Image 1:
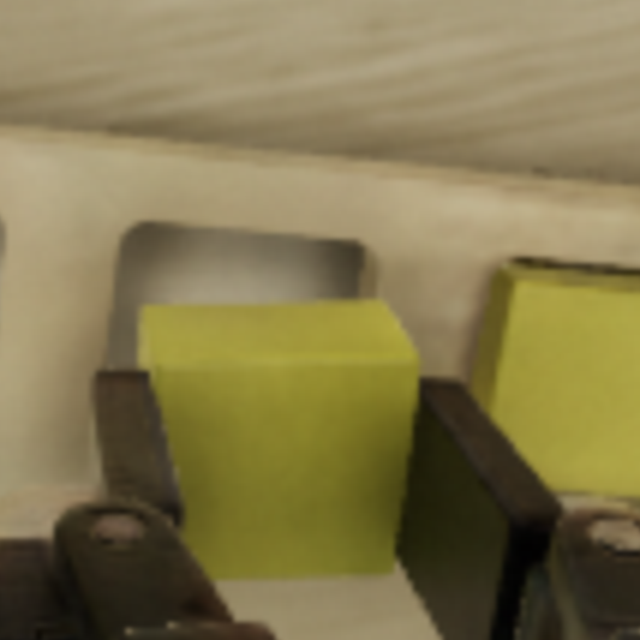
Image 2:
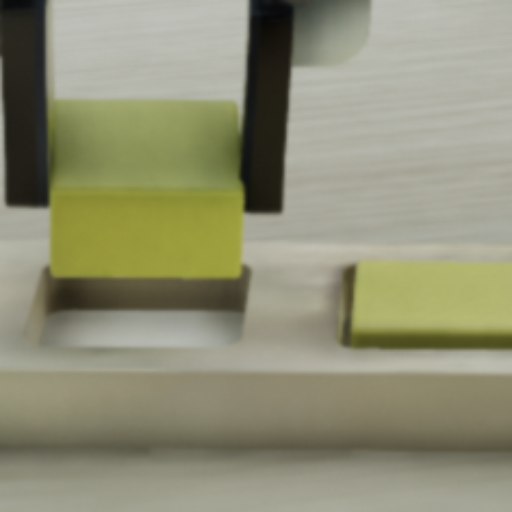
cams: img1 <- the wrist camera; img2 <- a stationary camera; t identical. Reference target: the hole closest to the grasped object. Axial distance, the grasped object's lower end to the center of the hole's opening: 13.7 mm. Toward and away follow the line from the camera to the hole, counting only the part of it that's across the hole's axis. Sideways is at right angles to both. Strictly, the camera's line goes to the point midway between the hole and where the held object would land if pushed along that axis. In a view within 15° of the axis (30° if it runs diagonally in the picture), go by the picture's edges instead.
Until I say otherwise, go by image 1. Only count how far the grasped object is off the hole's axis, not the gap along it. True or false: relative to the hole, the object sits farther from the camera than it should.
True

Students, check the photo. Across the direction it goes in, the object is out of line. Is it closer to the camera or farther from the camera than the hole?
Farther

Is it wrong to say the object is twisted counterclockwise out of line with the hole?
No

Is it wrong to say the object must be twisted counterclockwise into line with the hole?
Yes

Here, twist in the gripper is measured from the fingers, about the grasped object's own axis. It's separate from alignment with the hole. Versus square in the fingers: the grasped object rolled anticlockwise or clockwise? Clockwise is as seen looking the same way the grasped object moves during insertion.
anticlockwise

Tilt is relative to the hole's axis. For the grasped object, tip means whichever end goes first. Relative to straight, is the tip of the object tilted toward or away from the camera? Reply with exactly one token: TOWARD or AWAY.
TOWARD

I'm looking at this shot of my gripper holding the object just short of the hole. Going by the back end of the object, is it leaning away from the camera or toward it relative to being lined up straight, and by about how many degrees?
Away from the camera, 9°
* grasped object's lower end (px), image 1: (255, 408)
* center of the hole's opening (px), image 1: (234, 358)
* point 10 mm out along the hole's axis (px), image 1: (243, 381)
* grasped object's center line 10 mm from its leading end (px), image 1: (270, 447)
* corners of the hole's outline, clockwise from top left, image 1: (121, 217), (384, 243), (341, 491), (91, 467)
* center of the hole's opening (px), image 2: (139, 302)
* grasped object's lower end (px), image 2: (144, 231)
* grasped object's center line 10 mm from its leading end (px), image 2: (145, 178)
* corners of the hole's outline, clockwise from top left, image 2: (44, 259), (253, 261), (239, 347), (19, 345)
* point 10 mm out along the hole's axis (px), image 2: (137, 246)
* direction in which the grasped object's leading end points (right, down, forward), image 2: [-0.03, 0.83, 0.55]
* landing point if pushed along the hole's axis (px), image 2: (146, 308)
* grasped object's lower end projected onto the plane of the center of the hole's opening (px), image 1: (242, 375)
